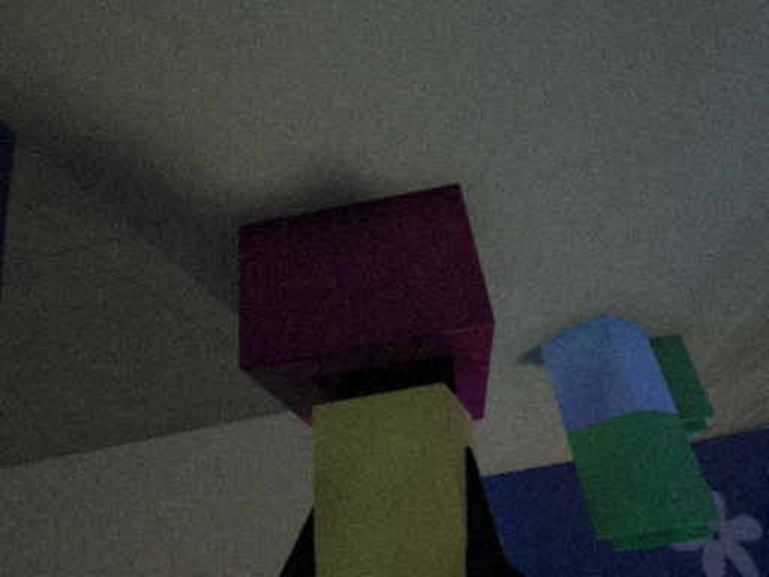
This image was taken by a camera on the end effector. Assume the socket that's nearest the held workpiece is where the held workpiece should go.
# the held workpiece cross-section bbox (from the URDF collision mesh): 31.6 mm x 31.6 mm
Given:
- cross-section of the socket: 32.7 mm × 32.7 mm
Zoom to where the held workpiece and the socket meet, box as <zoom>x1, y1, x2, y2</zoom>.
<zoom>250, 230, 590, 570</zoom>
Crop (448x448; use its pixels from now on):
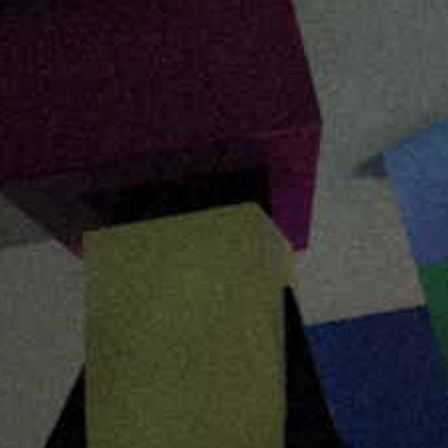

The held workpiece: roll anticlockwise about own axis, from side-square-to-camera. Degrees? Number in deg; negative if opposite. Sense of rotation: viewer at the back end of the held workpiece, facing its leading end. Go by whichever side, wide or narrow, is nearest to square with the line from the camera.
16

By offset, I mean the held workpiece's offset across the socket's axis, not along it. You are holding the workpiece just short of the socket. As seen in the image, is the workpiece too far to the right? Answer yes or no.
Yes

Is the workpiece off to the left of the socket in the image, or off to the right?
It's off to the right.

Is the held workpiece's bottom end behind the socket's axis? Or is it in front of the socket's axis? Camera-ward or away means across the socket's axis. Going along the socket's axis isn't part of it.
Behind

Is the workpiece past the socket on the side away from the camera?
Yes

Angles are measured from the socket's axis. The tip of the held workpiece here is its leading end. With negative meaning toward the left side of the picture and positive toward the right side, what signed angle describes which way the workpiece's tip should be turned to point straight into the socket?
-3°

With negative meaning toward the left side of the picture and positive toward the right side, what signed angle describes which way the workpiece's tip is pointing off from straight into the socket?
+3°

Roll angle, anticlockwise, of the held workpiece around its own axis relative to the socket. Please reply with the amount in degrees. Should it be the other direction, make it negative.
11

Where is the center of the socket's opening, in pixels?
(185, 206)

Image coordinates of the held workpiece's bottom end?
(194, 237)

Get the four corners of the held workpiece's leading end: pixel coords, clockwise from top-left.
(82, 231), (256, 200), (291, 243), (147, 266)

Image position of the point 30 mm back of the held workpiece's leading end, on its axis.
(210, 414)

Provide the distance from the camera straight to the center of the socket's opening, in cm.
13.2 cm

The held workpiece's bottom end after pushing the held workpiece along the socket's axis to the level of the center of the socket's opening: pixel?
(190, 209)

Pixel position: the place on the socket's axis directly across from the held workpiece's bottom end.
(189, 235)

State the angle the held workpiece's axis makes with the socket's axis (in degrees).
3°
